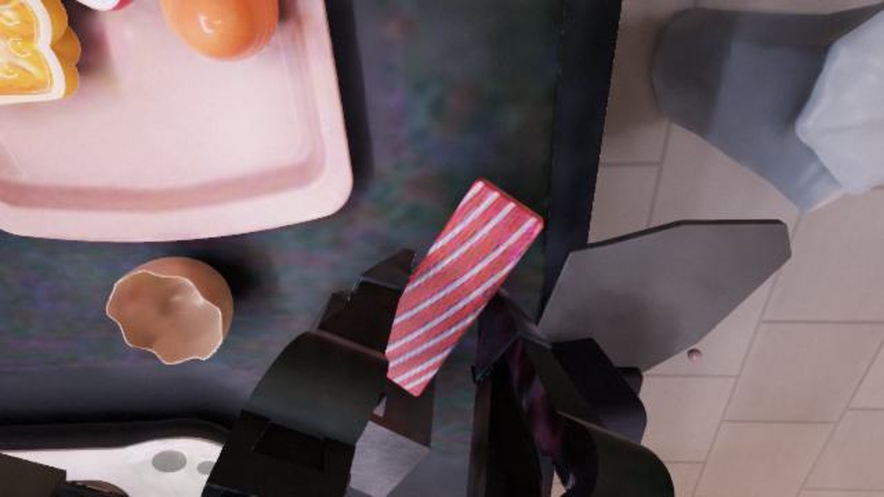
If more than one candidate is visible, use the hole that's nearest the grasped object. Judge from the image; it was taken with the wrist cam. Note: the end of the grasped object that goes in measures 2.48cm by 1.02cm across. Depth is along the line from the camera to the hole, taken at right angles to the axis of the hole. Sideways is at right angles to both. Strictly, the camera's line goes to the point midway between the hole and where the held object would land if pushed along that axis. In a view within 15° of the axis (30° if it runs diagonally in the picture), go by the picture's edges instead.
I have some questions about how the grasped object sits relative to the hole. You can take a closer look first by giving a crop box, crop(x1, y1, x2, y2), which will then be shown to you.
crop(220, 137, 580, 497)
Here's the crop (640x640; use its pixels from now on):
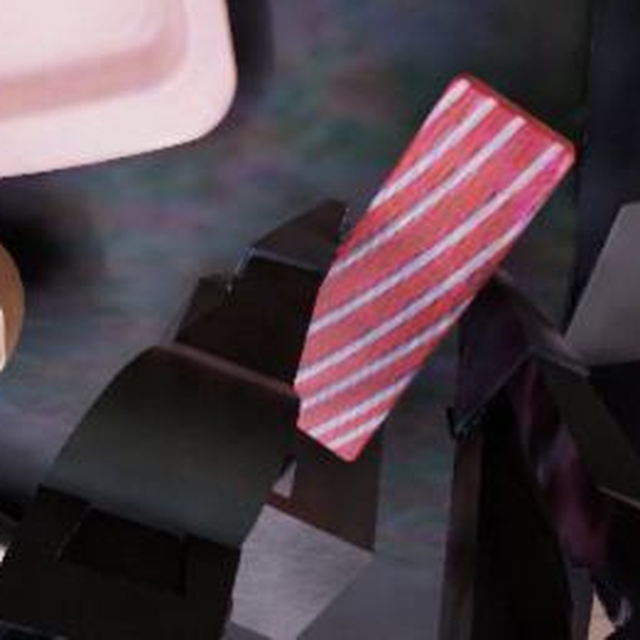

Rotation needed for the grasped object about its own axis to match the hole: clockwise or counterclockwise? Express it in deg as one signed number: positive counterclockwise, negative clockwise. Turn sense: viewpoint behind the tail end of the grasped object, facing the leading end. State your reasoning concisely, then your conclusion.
Across its leading end, its midline runs from [255, 381] to [356, 452]
Matched to the hole, that would run from [251, 389] to [358, 442]
So it's rolled about 15° clockwise
Answer: 15

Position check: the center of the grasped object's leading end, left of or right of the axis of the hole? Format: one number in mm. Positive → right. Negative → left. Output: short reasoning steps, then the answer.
Leading end at [305, 416], hole at [238, 451]
Gap along the axis ≈ 12.6 mm
Pushed straight in, it lands at [275, 453]
Its miss has a component of 30.9 px right
Scale that way ≈ 4.9 px/mm
Offset = 30.9 / 4.9 = 6.3 mm
Answer: 6.3

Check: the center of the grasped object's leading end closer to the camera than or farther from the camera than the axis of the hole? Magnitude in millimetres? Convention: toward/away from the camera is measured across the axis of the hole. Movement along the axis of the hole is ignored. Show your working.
Leading end at [305, 416], hole at [238, 451]
Gap along the axis ≈ 12.6 mm
Pushed straight in, it lands at [275, 453]
Its miss has a component of 21.5 px farther from the camera
Scale that way ≈ 3.62 px/mm
Offset = 21.5 / 3.62 = 5.9 mm
Answer: 5.9 mm farther

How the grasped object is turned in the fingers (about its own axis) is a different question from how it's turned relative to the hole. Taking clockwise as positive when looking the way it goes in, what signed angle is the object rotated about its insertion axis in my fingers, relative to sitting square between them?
18°

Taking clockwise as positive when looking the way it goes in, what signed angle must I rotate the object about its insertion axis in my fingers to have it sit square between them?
-18°

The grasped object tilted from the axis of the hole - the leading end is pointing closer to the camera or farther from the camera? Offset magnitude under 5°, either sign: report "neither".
Closer

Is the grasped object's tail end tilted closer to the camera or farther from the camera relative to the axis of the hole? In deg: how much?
8° farther
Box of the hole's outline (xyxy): [173, 404, 297, 498]
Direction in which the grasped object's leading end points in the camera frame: [-0.53, 0.80, 0.29]
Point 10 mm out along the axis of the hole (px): [261, 420]
